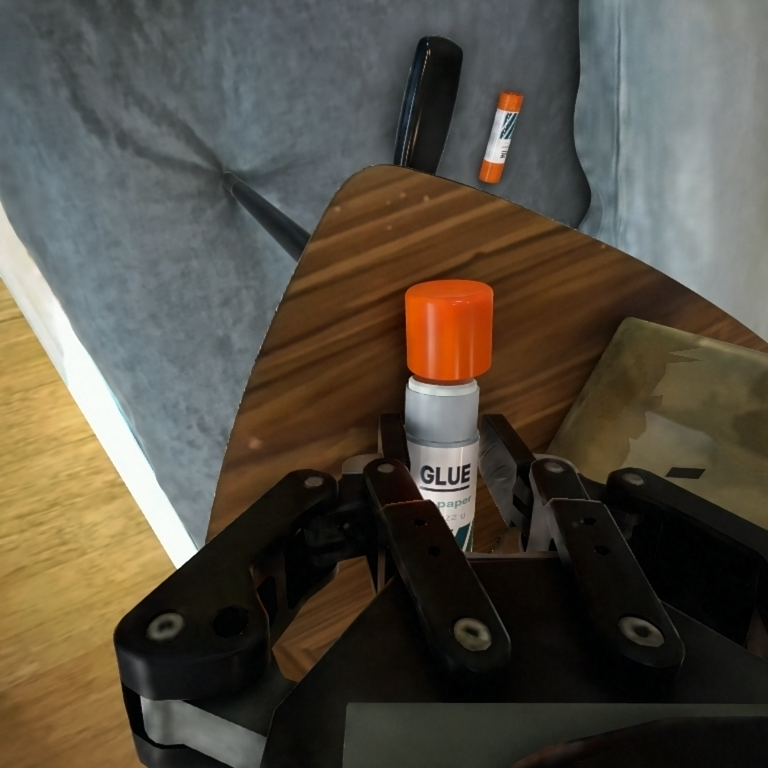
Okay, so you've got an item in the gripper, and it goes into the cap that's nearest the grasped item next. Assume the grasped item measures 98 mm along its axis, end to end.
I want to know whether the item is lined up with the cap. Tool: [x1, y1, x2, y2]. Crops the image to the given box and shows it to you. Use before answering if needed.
[310, 300, 570, 560]
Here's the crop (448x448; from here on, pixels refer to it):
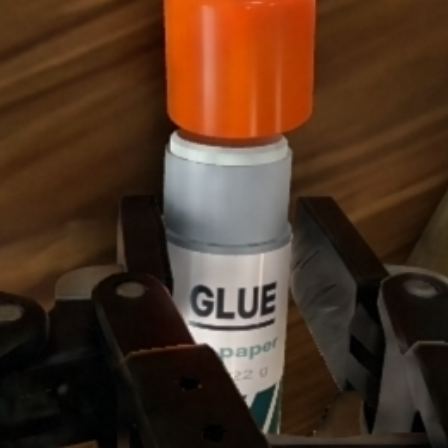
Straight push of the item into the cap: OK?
Not yet. Swing the item's tail end 3° to the right and 9° further from the camera, pivoting on its leading end. Shift the item 2.1 mm to the right. Then push it straight in.
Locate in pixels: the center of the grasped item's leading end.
(228, 133)
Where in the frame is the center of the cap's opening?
(239, 110)
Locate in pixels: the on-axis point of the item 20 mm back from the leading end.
(224, 230)
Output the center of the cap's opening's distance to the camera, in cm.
16.2 cm
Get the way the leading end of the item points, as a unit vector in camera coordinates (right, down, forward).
[0.01, -0.97, -0.26]
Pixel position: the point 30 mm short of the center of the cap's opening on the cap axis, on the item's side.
(240, 245)
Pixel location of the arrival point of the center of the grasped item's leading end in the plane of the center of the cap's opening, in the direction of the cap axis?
(228, 111)
